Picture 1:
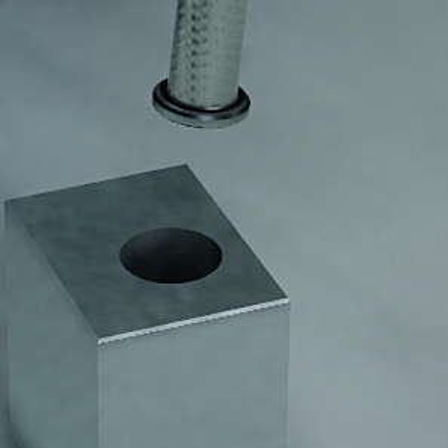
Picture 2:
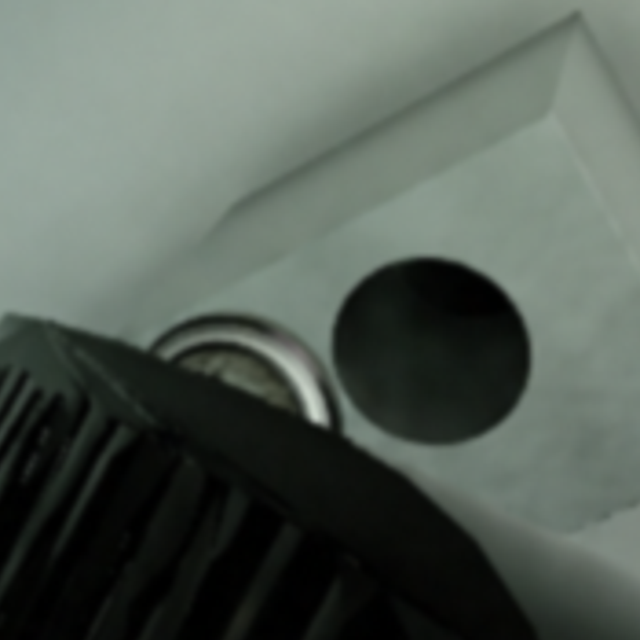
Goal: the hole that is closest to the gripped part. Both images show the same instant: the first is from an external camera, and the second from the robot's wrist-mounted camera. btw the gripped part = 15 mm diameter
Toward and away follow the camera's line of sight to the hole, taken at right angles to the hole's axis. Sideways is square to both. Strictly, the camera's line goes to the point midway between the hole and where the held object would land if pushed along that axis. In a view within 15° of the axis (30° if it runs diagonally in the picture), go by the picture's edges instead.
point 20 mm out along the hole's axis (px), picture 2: (390, 461)
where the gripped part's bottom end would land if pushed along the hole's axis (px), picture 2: (302, 312)

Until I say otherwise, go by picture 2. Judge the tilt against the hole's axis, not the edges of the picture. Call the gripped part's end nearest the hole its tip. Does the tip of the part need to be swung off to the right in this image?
No.
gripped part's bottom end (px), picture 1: (200, 107)
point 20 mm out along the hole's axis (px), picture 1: (171, 143)
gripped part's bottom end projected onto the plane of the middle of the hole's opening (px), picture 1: (199, 221)
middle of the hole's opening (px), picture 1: (170, 255)

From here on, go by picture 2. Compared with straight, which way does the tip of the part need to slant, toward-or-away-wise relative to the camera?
Toward the camera

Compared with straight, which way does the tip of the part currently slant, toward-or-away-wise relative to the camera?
Away from the camera
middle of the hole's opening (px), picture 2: (429, 353)
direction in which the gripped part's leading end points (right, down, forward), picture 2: [0.32, -0.20, 0.93]
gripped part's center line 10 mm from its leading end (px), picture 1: (207, 48)
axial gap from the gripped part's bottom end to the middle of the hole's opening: 20.7 mm
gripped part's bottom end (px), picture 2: (238, 416)

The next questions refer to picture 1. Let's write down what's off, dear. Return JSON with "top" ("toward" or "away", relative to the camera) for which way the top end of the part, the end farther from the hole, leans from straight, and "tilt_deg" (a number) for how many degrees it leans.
{"top": "away", "tilt_deg": 4}

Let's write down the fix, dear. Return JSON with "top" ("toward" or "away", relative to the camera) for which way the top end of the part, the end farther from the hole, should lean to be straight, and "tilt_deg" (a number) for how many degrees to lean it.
{"top": "toward", "tilt_deg": 4}
